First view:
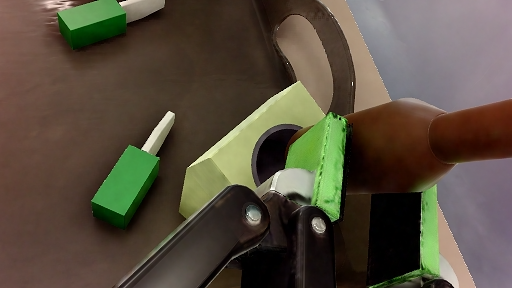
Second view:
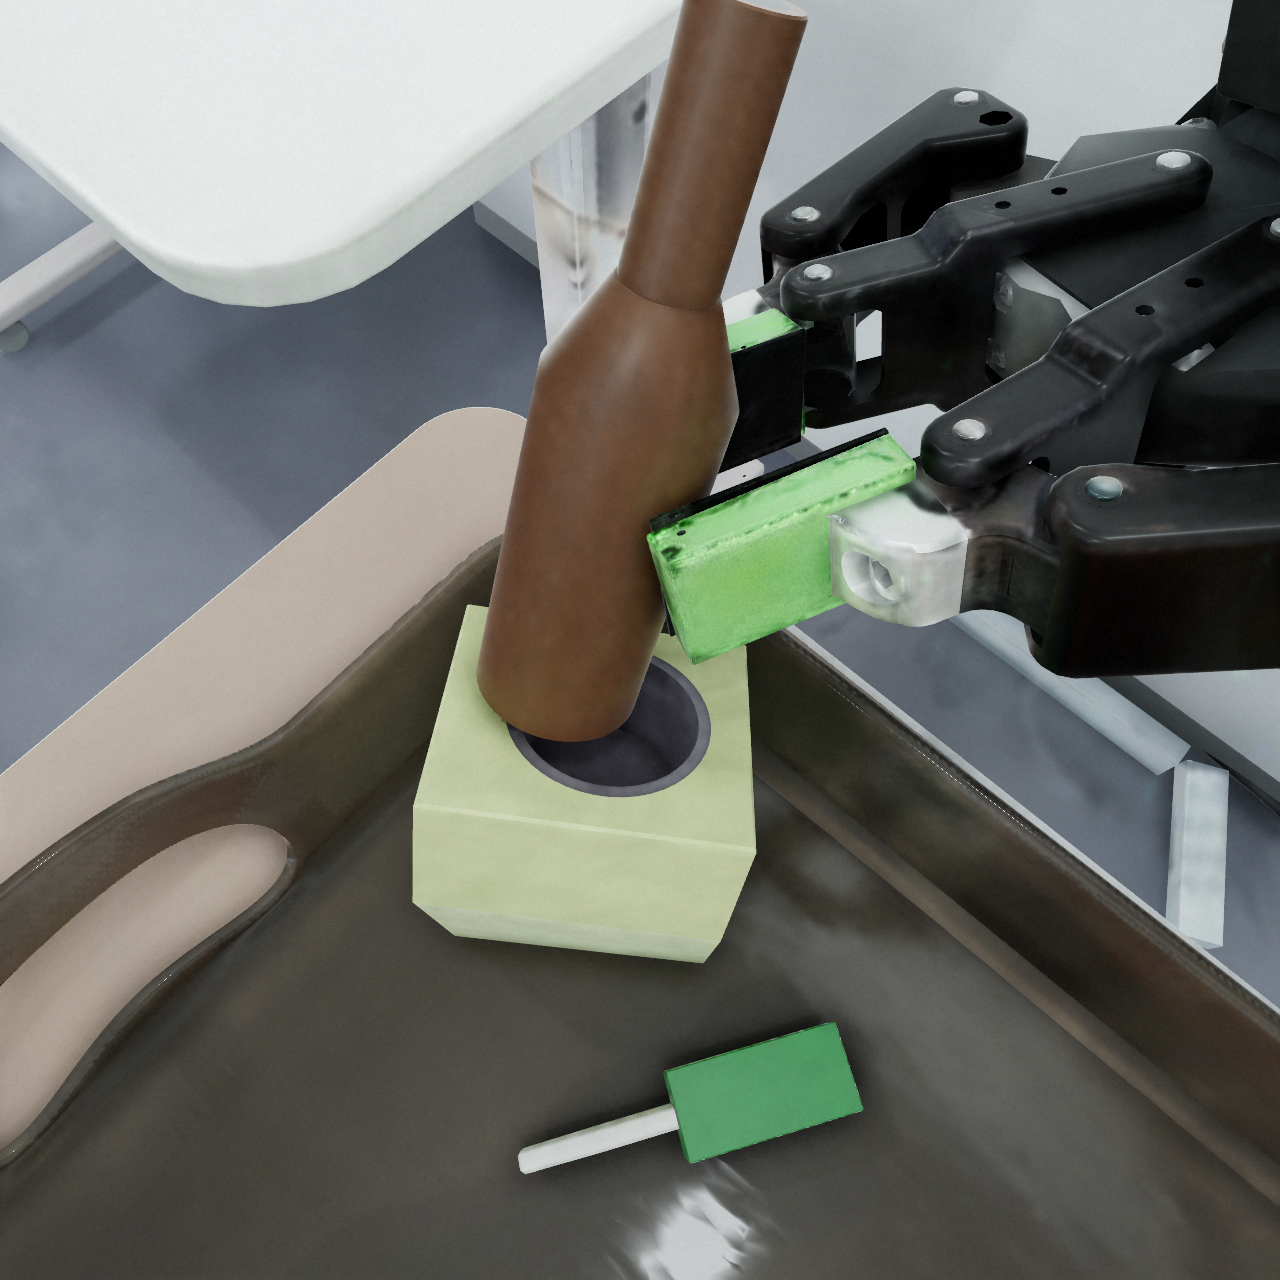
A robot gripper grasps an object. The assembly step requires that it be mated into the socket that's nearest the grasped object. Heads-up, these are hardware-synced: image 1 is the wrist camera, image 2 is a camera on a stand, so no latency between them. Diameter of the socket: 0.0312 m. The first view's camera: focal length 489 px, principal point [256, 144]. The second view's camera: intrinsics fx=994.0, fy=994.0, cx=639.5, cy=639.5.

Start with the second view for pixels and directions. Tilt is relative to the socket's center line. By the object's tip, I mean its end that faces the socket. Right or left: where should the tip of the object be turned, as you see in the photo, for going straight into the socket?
right
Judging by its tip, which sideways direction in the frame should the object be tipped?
Right
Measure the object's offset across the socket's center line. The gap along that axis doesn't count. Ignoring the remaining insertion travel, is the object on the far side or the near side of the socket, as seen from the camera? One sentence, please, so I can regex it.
It is on the far side.
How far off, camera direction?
4 mm too far from the camera.
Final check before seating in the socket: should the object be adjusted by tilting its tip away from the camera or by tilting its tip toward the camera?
It should be adjusted by tilting its tip 2° away from the camera.
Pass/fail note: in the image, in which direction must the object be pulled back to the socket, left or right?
Right
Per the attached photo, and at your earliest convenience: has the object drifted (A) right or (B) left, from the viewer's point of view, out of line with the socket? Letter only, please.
B
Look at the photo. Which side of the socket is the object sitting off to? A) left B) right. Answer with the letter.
A
